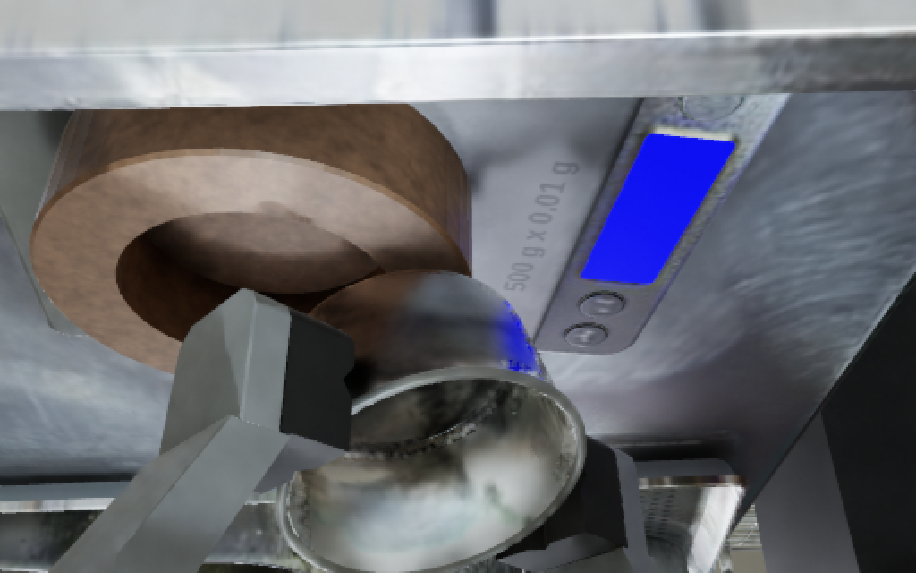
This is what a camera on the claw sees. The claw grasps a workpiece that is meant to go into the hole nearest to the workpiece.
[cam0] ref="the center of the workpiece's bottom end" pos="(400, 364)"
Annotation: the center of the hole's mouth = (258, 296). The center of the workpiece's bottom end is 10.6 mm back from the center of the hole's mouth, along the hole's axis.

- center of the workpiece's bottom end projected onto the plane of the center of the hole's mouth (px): (402, 305)
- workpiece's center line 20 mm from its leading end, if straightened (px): (396, 489)
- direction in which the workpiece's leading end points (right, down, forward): [-0.26, -0.63, 0.74]
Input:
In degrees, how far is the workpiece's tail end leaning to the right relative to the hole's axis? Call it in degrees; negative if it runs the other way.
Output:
12.0
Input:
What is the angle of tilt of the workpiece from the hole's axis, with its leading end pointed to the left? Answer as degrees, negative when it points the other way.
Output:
12.0
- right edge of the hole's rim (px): (394, 307)
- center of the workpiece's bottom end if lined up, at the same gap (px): (250, 355)
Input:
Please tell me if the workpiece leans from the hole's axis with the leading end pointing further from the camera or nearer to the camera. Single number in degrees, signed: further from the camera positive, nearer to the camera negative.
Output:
18.4
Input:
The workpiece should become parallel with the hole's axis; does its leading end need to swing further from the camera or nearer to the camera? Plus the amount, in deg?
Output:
nearer, 18.4 deg
